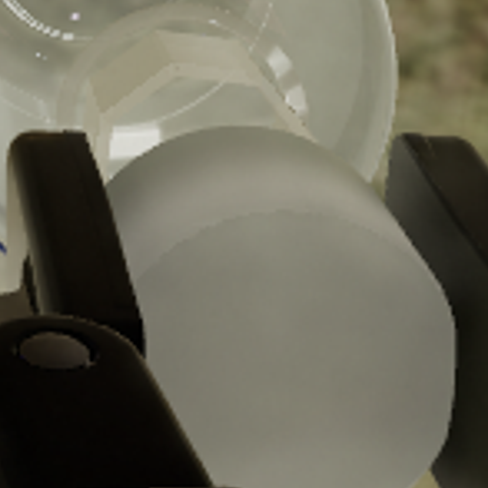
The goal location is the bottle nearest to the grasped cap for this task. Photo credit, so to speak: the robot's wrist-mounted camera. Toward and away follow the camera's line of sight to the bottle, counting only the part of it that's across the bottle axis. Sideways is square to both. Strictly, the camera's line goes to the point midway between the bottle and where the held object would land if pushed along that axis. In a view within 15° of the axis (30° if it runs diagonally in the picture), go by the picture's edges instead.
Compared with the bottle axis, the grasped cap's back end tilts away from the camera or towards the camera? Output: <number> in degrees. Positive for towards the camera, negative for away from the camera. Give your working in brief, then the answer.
Leading end at x=233, y=283
10 mm back along its center line: x=258, y=333
If it were straight, that would be at x=250, y=324
The difference has a component of 11.8 px away from the camera
At about 12.02 px/mm, that's 11.8 / 12.02 = 1.0 mm
Its back end leans asin(1.0 / 10) = 6° that way, so its leading end points towards the camera
Answer: -6
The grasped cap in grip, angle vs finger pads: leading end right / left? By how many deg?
left, 1°
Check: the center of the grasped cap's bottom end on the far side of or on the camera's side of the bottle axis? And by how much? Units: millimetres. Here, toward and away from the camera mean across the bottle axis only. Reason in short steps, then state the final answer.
Leading end at x=233, y=283, bottle at x=202, y=172
Gap along the axis ≈ 30.2 mm
Pushed straight on, it lands at x=192, y=183
Its miss has a component of 6.9 px away from the camera
Scale that way ≈ 9.58 px/mm
Offset = 6.9 / 9.58 = 0.7 mm
Answer: far side, 0.7 mm
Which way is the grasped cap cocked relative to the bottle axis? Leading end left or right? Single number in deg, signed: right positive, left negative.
-2
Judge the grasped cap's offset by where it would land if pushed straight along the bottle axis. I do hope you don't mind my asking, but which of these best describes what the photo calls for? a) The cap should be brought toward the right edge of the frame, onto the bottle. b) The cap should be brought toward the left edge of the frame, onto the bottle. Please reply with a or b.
a
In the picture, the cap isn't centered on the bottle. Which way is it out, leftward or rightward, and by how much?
Leftward, 1.4 mm
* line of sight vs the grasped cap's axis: 26°
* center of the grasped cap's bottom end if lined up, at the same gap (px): x=245, y=269
